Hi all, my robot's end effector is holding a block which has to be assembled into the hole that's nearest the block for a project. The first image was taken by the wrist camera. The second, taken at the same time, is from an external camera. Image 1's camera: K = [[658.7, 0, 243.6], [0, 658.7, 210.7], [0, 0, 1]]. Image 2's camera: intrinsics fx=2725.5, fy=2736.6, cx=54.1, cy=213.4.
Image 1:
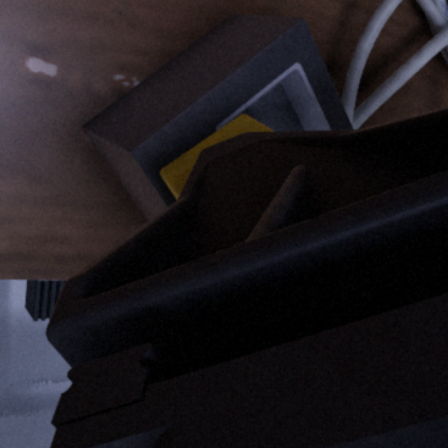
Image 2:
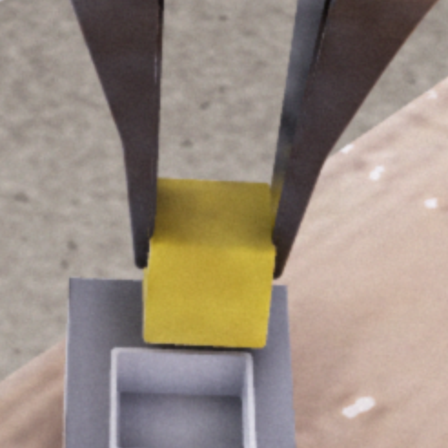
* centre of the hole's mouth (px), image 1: (281, 139)
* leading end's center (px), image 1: (224, 180)
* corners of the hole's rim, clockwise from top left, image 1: (219, 129), (297, 67), (335, 148), (265, 208)
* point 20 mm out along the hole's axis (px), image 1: (328, 154)
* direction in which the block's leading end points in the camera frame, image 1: [-0.39, -0.36, 0.85]
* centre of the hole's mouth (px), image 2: (182, 402)
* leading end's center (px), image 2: (202, 311)
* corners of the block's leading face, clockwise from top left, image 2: (142, 272), (260, 278), (265, 350), (143, 344)
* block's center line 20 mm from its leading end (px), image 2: (210, 231)
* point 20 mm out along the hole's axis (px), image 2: (188, 333)
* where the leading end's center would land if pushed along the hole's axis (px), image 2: (201, 328)
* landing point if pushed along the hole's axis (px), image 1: (214, 175)
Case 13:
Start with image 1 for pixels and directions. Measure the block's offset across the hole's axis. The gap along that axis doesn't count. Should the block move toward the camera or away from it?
away
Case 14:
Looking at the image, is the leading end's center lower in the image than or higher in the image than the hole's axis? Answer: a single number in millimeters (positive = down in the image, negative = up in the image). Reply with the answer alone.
+14.9
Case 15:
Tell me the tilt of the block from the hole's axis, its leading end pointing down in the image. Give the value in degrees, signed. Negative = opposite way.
-7
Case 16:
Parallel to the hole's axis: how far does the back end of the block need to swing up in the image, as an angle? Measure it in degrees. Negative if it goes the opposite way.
+7
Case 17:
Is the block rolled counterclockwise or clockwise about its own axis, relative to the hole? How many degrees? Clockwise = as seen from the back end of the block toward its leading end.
0°
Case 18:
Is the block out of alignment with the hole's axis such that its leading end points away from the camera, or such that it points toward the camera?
away
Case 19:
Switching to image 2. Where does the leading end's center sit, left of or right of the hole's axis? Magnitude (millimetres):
right, 2.5 mm
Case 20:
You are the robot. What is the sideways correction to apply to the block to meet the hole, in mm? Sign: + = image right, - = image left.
-2.5 mm
